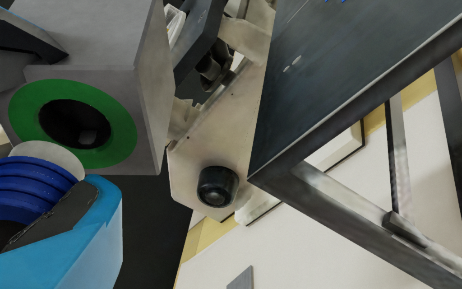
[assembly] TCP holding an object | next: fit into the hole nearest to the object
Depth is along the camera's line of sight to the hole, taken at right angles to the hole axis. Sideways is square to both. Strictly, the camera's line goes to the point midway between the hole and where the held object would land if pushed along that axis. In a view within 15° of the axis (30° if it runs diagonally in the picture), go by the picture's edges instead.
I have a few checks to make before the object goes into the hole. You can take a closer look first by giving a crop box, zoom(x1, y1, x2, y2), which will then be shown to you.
zoom(0, 20, 260, 280)
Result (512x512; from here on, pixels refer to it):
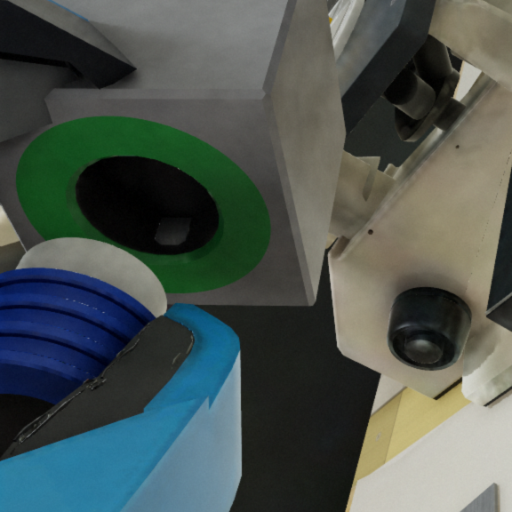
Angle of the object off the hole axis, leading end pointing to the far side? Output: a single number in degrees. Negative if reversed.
5
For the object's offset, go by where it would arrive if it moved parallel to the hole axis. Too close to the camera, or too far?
Too far.
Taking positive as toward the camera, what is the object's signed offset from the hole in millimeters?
-5.3 mm
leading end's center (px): (94, 289)
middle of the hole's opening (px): (145, 212)
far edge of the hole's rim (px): (128, 256)
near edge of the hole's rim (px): (163, 164)
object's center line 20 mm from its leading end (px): (63, 357)
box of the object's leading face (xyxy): [18, 234, 167, 337]
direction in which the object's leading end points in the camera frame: [0.03, -0.67, 0.74]
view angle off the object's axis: 49°
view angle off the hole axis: 49°
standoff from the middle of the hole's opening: 21.3 mm
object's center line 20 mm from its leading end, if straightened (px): (65, 363)
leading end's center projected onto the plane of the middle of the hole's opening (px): (120, 219)
